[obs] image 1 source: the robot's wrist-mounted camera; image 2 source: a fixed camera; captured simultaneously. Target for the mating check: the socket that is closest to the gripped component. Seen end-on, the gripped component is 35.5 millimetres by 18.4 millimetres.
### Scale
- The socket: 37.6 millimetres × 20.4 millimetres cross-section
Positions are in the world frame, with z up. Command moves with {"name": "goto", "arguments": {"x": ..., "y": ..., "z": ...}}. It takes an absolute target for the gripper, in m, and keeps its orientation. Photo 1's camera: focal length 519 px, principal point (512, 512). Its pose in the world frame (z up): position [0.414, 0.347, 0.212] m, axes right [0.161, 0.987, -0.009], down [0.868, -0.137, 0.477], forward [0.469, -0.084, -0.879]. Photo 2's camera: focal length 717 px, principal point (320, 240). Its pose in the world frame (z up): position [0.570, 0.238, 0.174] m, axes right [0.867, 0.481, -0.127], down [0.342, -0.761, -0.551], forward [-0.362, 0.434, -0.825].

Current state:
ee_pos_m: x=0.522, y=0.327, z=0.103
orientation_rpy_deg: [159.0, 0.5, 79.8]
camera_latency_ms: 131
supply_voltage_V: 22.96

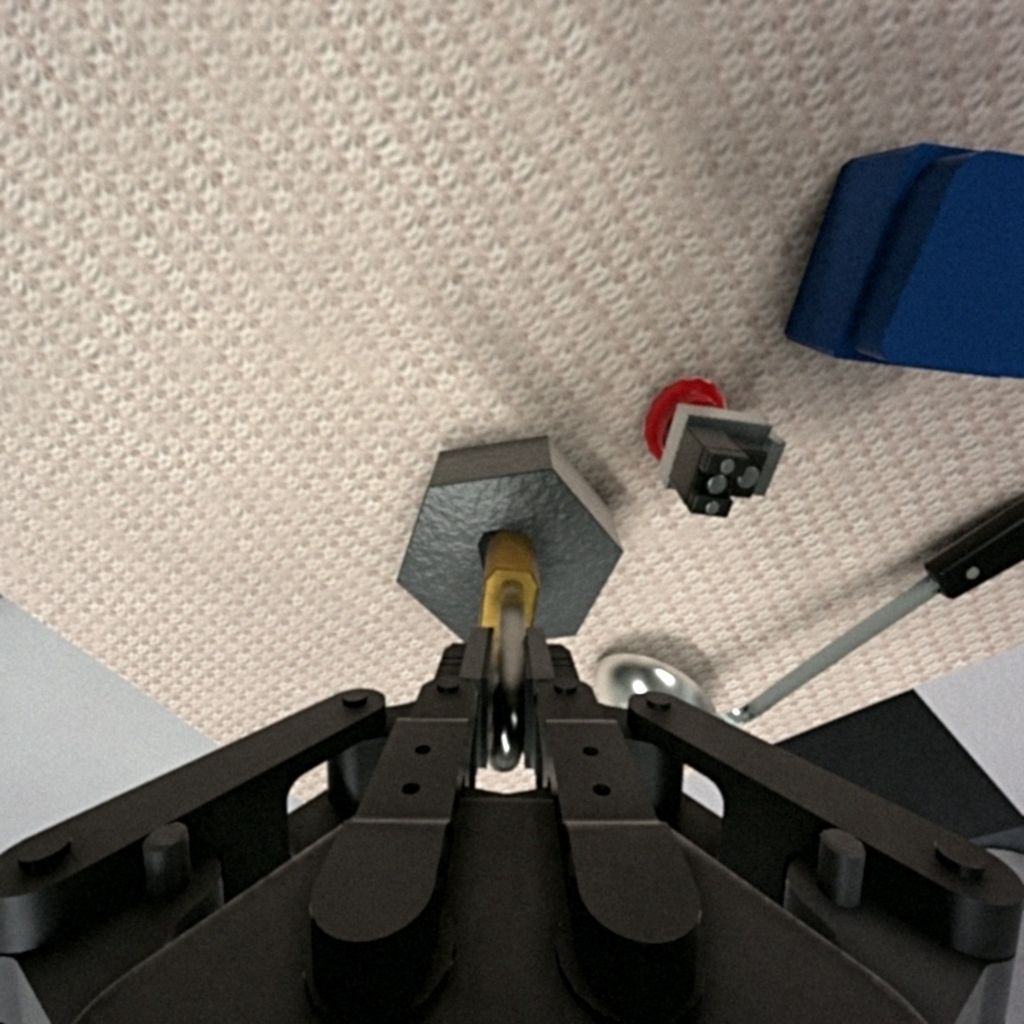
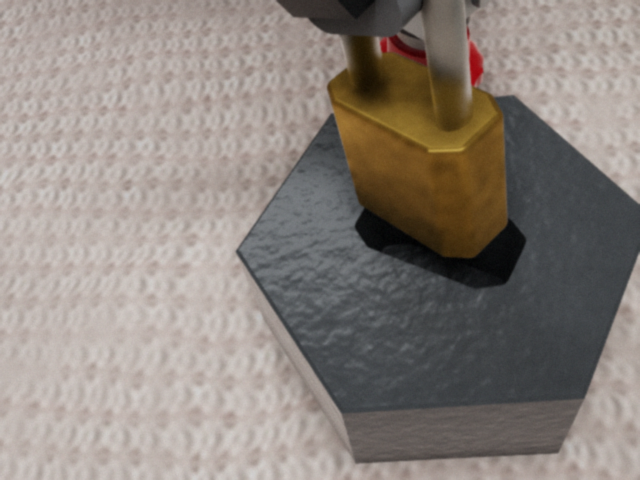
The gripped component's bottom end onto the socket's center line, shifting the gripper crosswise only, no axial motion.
{"name": "goto", "arguments": {"x": 0.525, "y": 0.326, "z": 0.103}}
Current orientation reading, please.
[159.0, 0.5, 79.8]
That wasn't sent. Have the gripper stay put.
{"name": "goto", "arguments": {"x": 0.522, "y": 0.327, "z": 0.103}}
